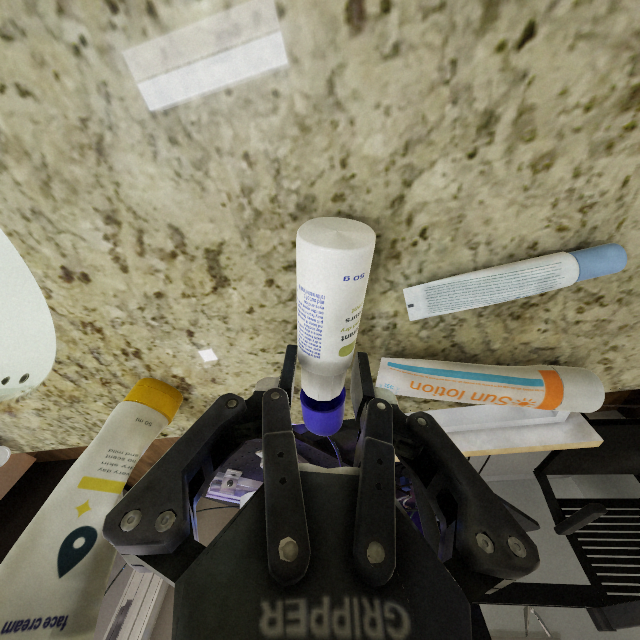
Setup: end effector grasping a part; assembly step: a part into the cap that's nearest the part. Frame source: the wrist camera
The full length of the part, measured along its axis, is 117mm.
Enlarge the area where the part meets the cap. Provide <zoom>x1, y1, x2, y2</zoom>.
<zoom>200, 220, 470, 490</zoom>
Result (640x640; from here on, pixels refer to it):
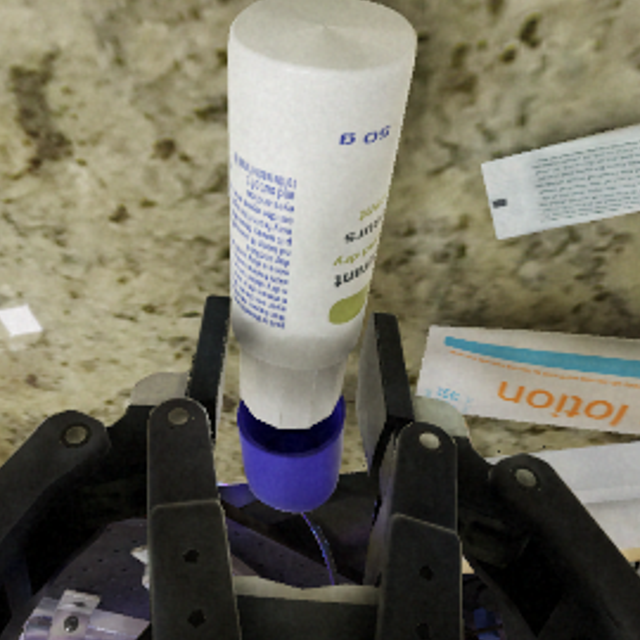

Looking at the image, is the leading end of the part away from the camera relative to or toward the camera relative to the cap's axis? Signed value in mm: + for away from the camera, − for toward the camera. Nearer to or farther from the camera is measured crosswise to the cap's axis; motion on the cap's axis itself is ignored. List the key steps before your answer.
Leading end at [289, 383], cap at [291, 410]
Gap along the axis ≈ 17.6 mm
Pushed straight in, it lands at [290, 418]
Its miss has a component of 8.2 px toward the camera
Scale that way ≈ 2.44 px/mm
Offset = 8.2 / 2.44 = 3.4 mm
Answer: -3.4

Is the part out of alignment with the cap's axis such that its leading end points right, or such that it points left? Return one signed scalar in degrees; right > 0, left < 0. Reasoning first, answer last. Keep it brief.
Leading end at [289, 383]
50 mm back along its center line: [300, 274]
If it were straight, that would be at [286, 261]
The difference has a component of 13.8 px right
At about 3.74 px/mm, that's 13.8 / 3.74 = 3.7 mm
Its rear end leans asin(3.7 / 50) = 4° that way, so its leading end points left
Answer: -4

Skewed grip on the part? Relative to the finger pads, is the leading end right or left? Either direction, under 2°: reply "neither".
Right

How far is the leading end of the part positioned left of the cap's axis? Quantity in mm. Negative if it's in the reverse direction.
0.3

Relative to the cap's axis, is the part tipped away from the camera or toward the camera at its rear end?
Toward
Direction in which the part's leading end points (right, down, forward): [-0.05, 0.74, 0.67]
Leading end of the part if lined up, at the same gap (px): [290, 375]
